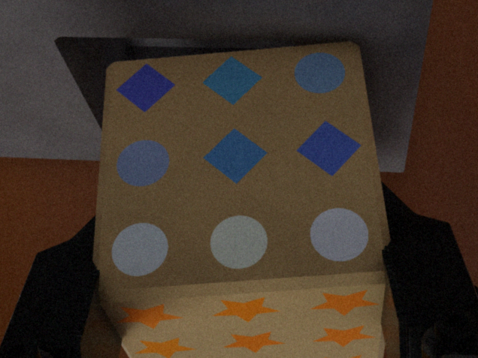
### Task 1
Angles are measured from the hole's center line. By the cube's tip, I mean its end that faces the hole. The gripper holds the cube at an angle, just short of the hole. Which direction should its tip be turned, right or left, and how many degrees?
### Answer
Right, 7 degrees
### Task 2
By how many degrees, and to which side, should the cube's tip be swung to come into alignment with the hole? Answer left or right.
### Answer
7 degrees, right
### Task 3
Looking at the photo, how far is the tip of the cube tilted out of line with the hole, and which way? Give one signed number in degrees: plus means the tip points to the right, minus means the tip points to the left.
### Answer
-7°
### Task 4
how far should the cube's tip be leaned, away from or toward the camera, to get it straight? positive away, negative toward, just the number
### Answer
-7°
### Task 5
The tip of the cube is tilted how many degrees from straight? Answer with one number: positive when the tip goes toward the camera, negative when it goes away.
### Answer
-7°
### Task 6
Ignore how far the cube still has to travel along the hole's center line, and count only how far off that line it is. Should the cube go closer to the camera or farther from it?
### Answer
Farther
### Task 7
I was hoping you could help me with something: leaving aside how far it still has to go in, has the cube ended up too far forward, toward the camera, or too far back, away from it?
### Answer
forward
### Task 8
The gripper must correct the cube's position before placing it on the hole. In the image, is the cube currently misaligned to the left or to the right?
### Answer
To the right
